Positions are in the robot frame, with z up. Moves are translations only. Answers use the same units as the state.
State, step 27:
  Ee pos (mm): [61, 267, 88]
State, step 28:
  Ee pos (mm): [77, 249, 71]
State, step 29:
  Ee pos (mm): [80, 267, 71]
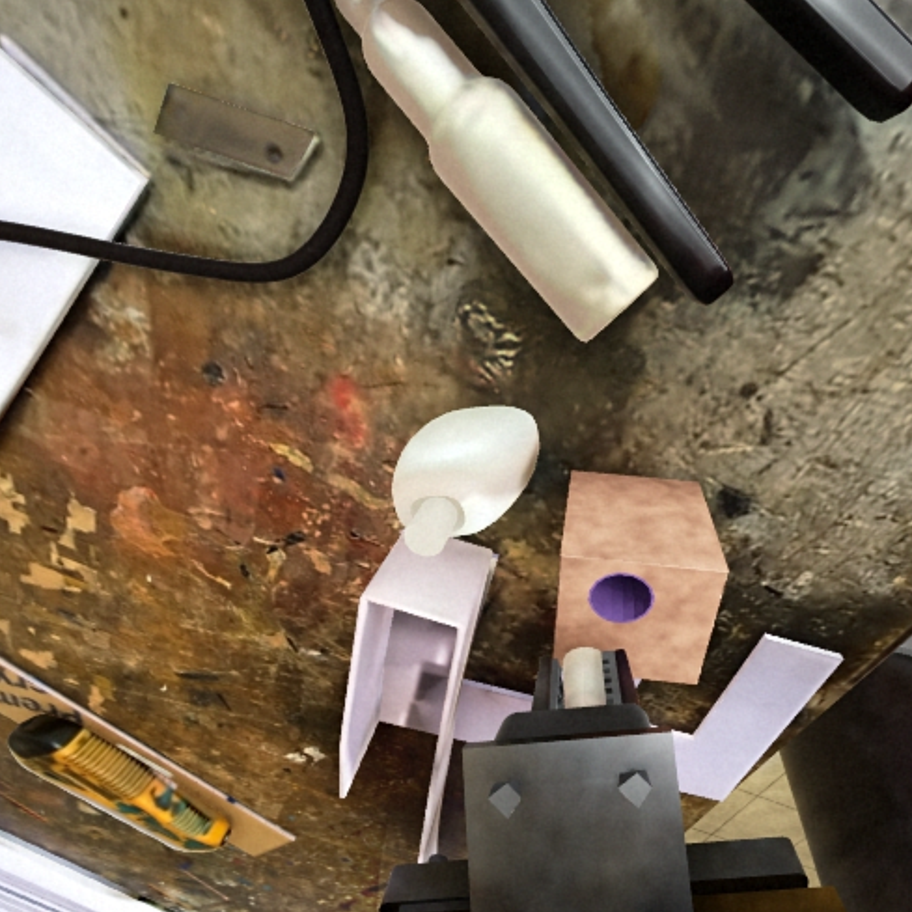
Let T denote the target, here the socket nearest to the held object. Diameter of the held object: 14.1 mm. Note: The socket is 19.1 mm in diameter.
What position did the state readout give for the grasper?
[80, 267, 71]
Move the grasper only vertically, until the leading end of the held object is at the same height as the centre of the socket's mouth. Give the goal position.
[80, 267, 60]
